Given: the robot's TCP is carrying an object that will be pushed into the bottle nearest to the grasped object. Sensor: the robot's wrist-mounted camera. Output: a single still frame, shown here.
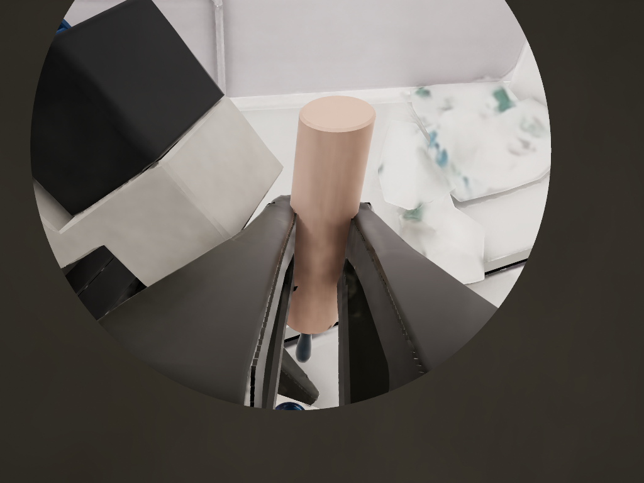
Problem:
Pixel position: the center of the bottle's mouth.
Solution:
(289, 417)

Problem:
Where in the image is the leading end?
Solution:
(302, 358)

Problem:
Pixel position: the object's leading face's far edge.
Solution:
(303, 351)

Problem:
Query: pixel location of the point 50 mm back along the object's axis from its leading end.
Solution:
(318, 244)

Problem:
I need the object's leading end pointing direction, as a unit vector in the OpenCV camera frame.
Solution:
[-0.10, 0.67, 0.74]

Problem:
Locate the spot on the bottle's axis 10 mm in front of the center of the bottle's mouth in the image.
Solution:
(292, 399)

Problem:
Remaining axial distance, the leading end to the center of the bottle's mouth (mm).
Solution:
12.3 mm

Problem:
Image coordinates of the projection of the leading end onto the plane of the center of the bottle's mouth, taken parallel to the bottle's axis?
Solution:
(299, 381)

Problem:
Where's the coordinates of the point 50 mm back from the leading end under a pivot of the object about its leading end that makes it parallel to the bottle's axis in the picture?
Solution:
(321, 229)

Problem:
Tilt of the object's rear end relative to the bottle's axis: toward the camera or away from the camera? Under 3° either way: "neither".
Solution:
Toward

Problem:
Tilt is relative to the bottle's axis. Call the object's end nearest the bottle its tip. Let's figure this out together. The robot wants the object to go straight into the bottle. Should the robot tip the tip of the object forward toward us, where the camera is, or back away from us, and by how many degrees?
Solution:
Forward toward us, 6 degrees.

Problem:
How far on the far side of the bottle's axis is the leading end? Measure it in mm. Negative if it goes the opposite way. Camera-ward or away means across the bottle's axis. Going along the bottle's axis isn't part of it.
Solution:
12.5

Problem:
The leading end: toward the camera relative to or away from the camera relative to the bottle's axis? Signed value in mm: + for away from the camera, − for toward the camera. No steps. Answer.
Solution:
12.5

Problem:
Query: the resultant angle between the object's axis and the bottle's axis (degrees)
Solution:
6°
